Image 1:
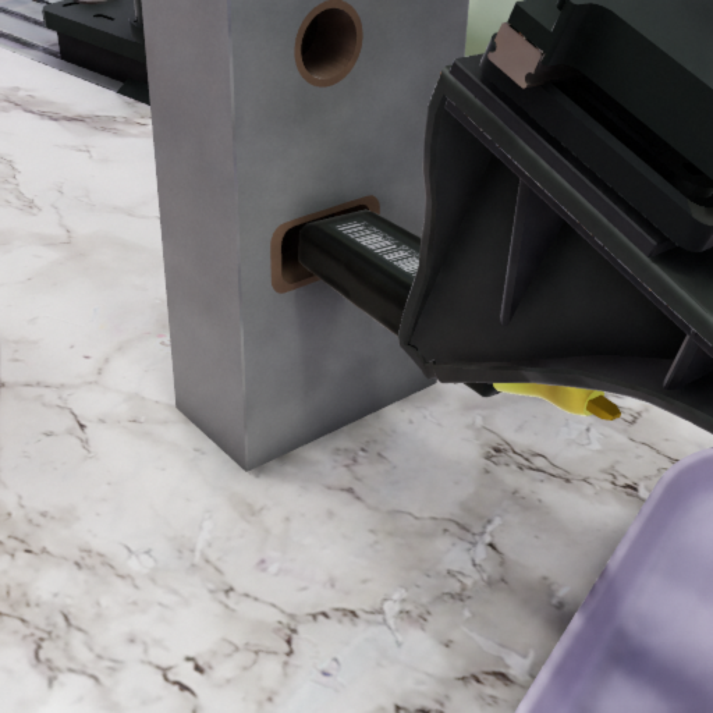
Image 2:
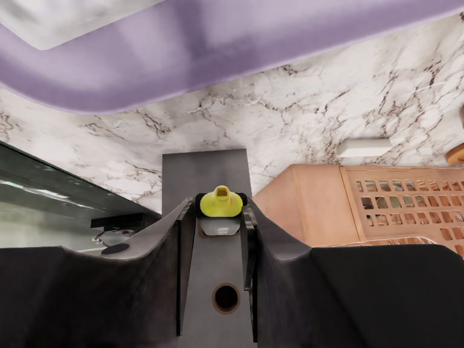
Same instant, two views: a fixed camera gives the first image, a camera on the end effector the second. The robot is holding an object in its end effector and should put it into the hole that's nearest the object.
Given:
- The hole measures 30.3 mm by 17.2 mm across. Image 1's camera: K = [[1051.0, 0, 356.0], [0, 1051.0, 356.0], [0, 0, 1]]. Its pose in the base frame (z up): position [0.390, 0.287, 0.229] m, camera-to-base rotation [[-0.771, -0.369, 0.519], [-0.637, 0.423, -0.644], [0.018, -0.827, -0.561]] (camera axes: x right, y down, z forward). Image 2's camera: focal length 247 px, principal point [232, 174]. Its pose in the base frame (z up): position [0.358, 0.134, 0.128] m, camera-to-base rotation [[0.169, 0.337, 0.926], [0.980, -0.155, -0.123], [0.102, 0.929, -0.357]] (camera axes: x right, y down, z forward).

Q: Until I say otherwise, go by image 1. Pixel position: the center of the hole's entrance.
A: [326, 243]
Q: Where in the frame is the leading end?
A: [332, 234]
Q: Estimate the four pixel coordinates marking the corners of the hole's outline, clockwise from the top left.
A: [281, 230], [370, 201], [368, 256], [281, 287]
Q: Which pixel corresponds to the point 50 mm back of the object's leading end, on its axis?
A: [456, 314]
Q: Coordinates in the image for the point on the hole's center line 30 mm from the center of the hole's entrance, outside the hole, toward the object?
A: [398, 288]
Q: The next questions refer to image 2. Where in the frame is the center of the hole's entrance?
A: [220, 223]
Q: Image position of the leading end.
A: [220, 227]
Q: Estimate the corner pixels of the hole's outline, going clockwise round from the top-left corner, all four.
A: [201, 214], [238, 211], [240, 232], [202, 236]
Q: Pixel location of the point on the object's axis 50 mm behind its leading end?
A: [220, 214]
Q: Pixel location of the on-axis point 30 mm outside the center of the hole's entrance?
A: [220, 216]
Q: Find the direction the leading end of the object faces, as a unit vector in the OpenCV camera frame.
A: [-0.05, 0.37, 0.93]
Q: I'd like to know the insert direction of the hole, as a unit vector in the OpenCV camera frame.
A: [-0.03, 0.36, 0.93]
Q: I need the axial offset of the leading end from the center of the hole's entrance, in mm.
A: 2 mm
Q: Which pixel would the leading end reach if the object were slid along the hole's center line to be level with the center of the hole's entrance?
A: [220, 227]
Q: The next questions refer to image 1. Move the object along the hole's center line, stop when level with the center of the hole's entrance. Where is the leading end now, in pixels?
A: [328, 232]
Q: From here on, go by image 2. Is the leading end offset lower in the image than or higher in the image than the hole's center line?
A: Lower
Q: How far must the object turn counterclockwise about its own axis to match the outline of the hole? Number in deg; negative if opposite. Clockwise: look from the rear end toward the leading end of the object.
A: 3.8
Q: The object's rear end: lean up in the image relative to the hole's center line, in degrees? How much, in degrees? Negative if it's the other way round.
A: 0.3
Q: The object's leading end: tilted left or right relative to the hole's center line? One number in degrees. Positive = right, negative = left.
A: -1.4
